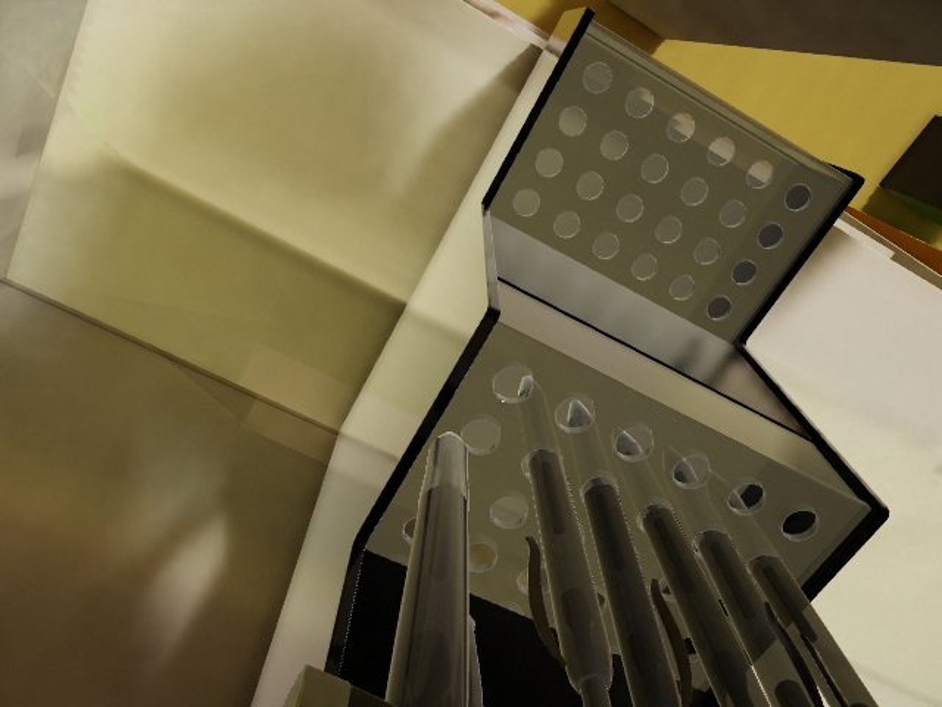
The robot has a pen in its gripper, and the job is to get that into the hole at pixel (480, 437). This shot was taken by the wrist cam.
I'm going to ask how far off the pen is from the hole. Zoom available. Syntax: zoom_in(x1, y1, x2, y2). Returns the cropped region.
zoom_in(380, 350, 560, 530)
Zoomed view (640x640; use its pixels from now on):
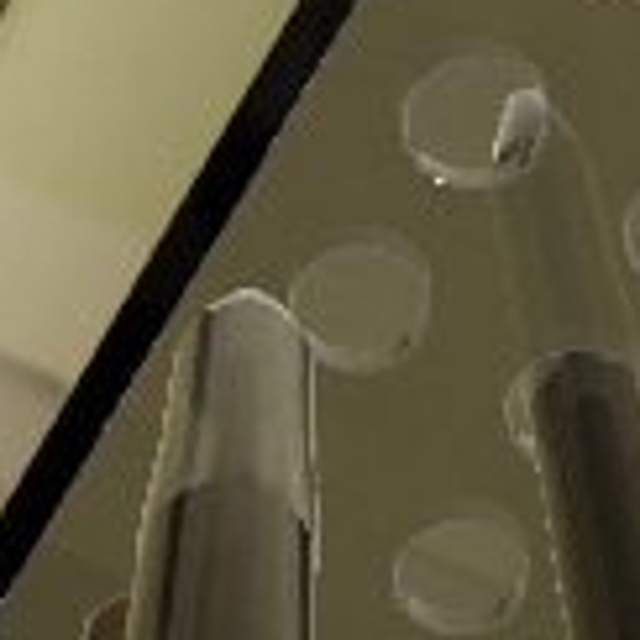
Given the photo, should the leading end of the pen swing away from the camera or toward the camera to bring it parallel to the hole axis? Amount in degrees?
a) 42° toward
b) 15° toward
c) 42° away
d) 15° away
b
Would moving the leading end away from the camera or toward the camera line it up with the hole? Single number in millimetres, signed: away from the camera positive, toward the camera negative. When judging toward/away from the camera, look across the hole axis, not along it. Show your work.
Leading end at x=249, y=307, hole at x=360, y=308
Gap along the axis ≈ 4.0 mm
Pushed straight in, it lands at x=251, y=282
Its miss has a component of 23.4 px toward the camera
Scale that way ≈ 10.61 px/mm
Offset = 23.4 / 10.61 = 2.2 mm
=> +2.2
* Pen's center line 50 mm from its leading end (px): x=229, y=534
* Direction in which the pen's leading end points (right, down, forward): [0.00, -0.17, 0.99]
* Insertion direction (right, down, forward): [0.01, -0.41, 0.91]
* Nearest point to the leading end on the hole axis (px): x=360, y=334
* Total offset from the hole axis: 9.2 mm
